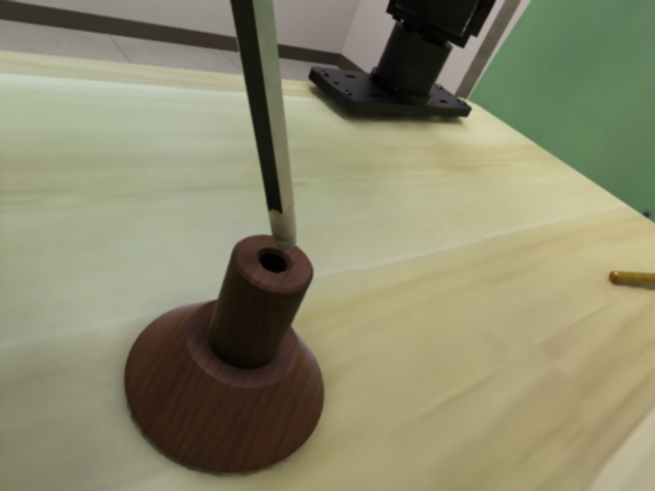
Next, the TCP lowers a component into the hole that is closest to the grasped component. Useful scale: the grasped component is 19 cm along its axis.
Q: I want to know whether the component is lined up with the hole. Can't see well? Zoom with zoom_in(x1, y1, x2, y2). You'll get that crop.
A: zoom_in(220, 170, 350, 300)
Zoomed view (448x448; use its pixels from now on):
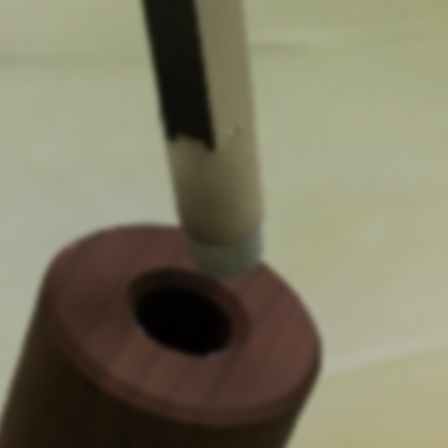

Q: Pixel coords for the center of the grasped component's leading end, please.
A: (227, 253)

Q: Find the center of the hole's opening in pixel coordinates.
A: (188, 311)

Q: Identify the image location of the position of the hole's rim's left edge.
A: (133, 290)

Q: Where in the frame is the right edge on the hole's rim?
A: (242, 331)

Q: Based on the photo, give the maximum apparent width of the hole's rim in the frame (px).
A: 116 px

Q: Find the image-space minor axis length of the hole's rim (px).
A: 72 px

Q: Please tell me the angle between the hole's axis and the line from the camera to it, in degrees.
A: 51°

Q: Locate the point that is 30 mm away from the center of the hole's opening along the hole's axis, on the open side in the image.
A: (294, 32)

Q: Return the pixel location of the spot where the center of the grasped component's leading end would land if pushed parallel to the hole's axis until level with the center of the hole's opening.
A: (209, 300)

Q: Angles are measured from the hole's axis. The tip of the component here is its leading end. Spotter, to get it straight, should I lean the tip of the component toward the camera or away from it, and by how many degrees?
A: Toward the camera, 23°

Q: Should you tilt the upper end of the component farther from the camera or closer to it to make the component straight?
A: farther

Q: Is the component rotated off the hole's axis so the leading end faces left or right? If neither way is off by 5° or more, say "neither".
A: Right

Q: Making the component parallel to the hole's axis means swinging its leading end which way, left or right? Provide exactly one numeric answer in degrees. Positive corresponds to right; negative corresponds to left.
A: -16

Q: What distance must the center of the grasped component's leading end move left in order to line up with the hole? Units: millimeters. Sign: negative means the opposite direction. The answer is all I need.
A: 1.4

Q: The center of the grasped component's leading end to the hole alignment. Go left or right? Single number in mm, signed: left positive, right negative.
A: 1.4

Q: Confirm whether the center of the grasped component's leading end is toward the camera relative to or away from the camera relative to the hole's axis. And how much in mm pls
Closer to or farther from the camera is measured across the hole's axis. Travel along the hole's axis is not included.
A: Away, 2.5 mm

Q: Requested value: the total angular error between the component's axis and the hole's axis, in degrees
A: 28°
